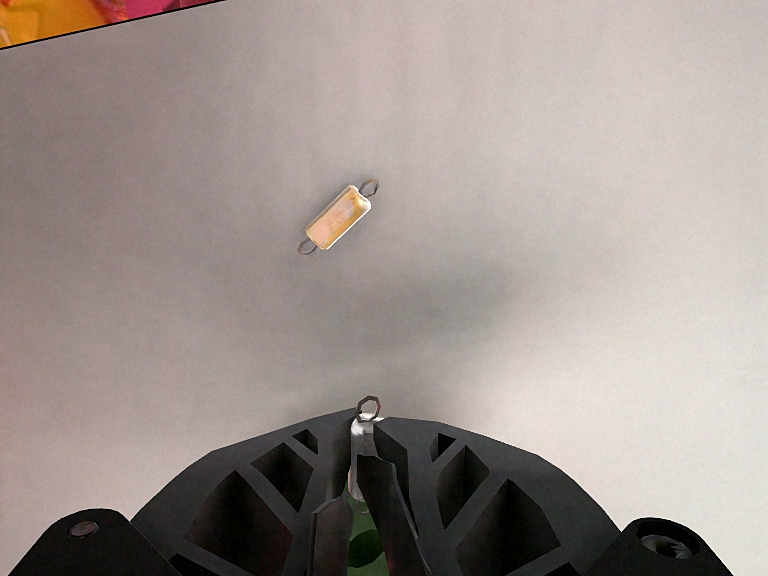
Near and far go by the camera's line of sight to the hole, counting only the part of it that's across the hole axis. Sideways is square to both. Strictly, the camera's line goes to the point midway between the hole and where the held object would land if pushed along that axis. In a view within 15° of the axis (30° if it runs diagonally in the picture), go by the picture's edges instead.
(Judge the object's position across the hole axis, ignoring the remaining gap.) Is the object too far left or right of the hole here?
right
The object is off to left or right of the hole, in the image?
Right
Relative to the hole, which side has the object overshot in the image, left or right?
Right
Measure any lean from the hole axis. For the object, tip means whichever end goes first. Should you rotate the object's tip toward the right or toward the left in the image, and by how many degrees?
Toward the right, 24°
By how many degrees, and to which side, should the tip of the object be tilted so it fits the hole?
24° to the right
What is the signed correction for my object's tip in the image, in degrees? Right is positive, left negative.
24°
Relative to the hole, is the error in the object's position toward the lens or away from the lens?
Away from the lens
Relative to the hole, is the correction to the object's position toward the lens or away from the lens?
Toward the lens
